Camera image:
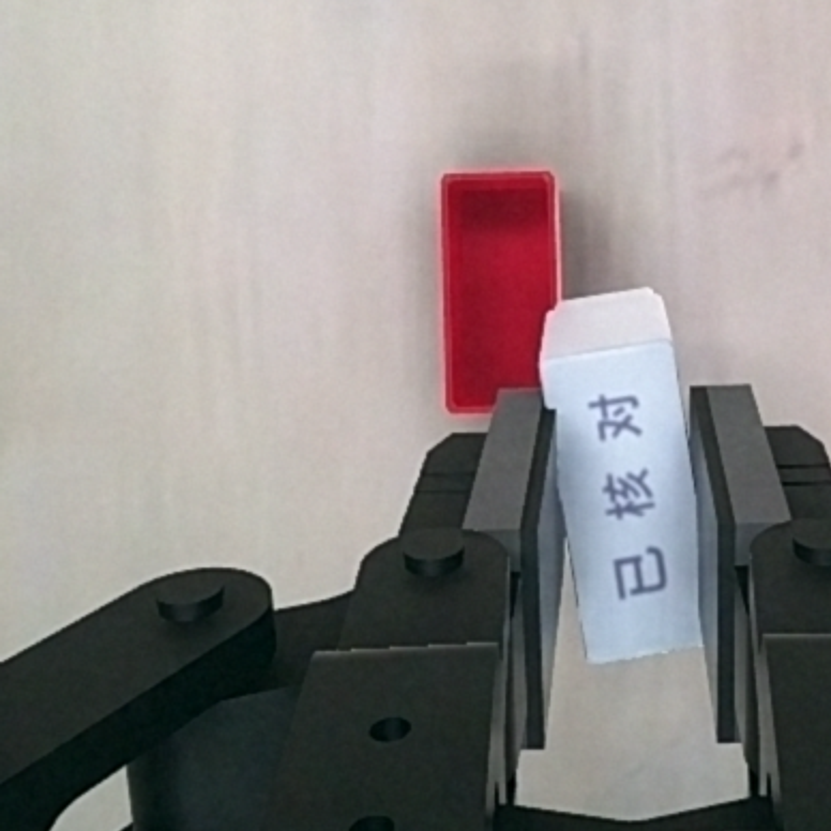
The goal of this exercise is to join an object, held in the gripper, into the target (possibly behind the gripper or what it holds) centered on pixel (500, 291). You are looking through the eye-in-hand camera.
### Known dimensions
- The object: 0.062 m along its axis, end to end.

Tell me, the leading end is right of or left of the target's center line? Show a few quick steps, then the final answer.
Leading end at (621, 406), target at (500, 291)
Gap along the axis ≈ 3.9 mm
Pushed straight in, it lands at (620, 404)
Its miss has a component of 121.2 px right
Scale that way ≈ 6.5 px/mm
Offset = 121.2 / 6.5 = 18.6 mm
So: Right
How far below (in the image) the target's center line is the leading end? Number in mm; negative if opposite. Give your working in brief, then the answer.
Leading end at (621, 406), target at (500, 291)
Gap along the axis ≈ 3.9 mm
Pushed straight in, it lands at (620, 404)
Its miss has a component of 112.7 px down in the image
Scale that way ≈ 6.5 px/mm
Offset = 112.7 / 6.5 = 17.3 mm
So: 17.3
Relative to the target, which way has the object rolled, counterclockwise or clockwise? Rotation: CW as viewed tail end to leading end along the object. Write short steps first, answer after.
Across its leading end, its midline runs from (572, 414) to (669, 398)
Matched to the target, that would run from (571, 408) to (670, 404)
So it's rolled about 7° counterclockwise
So: Counterclockwise
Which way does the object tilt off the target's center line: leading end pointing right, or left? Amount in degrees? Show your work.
Leading end at (621, 406)
50 mm back along its center line: (627, 479)
If it were straight, that would be at (627, 441)
The difference has a component of 0.3 px left
At about 8.65 px/mm, that's 0.3 / 8.65 = 0.0 mm
Its tail end leans asin(0.0 / 50) = 0° that way
So: 0°
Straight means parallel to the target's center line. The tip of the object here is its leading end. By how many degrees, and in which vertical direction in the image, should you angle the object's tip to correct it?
5° down
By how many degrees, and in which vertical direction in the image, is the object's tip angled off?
5° up
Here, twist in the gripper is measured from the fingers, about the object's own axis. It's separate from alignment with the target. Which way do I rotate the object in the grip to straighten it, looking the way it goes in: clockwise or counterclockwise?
clockwise
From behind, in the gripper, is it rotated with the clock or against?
against
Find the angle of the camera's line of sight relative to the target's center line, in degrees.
4
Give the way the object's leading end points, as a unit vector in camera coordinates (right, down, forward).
[-0.06, -0.03, 1.00]
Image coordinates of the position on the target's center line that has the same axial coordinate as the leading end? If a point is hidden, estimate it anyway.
(498, 291)
